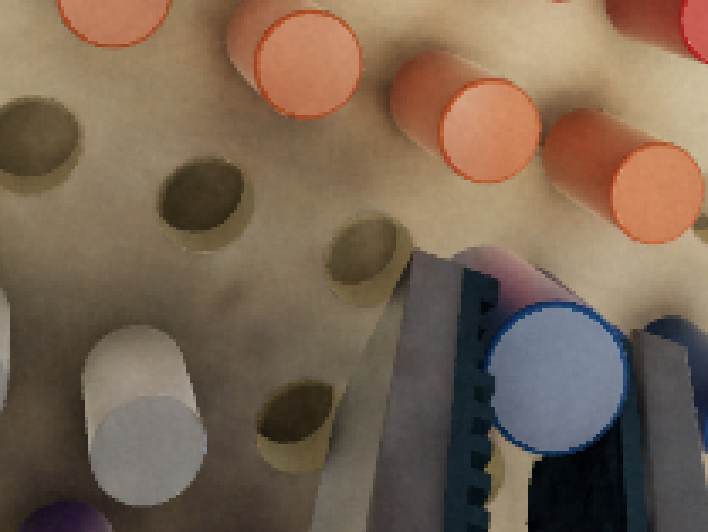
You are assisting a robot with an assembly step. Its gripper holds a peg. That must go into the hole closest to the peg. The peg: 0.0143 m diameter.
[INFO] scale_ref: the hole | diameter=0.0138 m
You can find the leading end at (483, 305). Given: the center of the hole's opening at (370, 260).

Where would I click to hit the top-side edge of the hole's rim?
(370, 214)
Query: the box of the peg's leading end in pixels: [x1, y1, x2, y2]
[424, 244, 541, 367]
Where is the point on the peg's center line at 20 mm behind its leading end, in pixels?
(514, 337)
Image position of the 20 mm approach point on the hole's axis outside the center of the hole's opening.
(401, 298)
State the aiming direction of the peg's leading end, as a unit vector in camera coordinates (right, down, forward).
[-0.16, 0.10, 0.98]
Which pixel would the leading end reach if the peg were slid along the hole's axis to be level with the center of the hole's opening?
(390, 211)
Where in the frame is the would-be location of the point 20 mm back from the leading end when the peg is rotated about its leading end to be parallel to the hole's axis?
(536, 360)
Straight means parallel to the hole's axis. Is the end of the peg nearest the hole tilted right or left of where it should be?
right
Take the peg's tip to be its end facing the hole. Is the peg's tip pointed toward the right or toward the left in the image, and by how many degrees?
Toward the right, 6.8°
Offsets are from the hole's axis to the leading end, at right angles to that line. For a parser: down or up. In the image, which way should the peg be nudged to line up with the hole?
down
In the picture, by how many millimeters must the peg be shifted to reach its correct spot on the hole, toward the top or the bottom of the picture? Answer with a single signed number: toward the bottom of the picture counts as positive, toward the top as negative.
+7.2 mm
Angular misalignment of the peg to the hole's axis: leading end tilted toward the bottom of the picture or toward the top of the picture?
down
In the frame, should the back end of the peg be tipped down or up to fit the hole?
down
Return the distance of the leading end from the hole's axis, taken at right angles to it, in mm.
7.9
